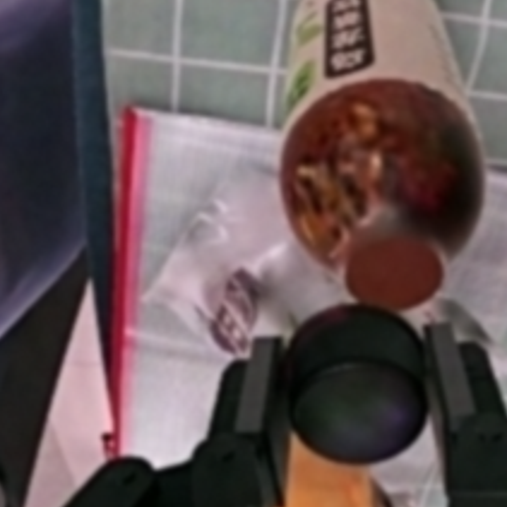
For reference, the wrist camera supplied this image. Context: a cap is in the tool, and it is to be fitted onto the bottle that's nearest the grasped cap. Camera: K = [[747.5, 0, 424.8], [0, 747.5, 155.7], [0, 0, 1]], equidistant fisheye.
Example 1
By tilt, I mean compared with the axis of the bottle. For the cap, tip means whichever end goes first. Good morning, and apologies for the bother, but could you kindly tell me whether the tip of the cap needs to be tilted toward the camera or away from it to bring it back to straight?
Toward
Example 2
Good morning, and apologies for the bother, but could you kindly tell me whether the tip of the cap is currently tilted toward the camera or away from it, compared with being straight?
Away
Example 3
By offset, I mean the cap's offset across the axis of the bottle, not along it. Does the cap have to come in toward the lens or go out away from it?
in
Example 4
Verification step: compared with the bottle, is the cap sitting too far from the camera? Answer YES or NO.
YES
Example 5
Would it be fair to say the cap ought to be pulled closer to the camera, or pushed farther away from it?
pulled
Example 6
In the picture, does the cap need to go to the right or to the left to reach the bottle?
It needs to go to the right.
